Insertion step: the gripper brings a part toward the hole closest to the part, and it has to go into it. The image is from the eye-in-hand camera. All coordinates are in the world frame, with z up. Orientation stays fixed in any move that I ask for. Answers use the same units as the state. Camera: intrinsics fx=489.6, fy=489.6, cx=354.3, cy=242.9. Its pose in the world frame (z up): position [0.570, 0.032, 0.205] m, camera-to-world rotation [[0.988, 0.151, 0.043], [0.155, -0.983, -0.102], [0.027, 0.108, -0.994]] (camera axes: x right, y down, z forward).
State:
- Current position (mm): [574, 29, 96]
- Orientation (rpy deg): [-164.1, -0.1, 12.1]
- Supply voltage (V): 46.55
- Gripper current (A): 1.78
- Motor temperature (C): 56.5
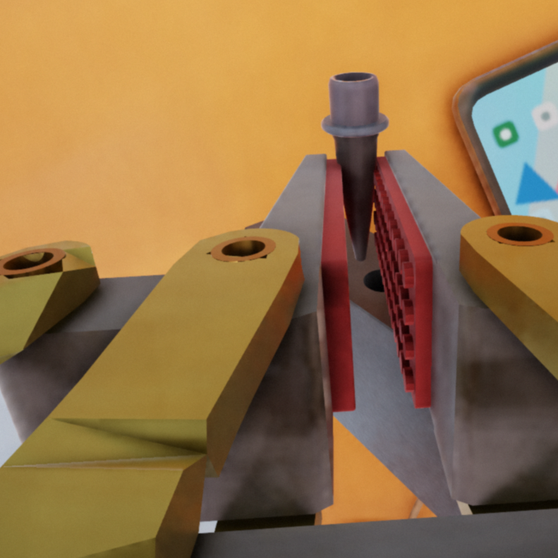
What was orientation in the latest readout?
[-164.1, -0.1, 12.1]
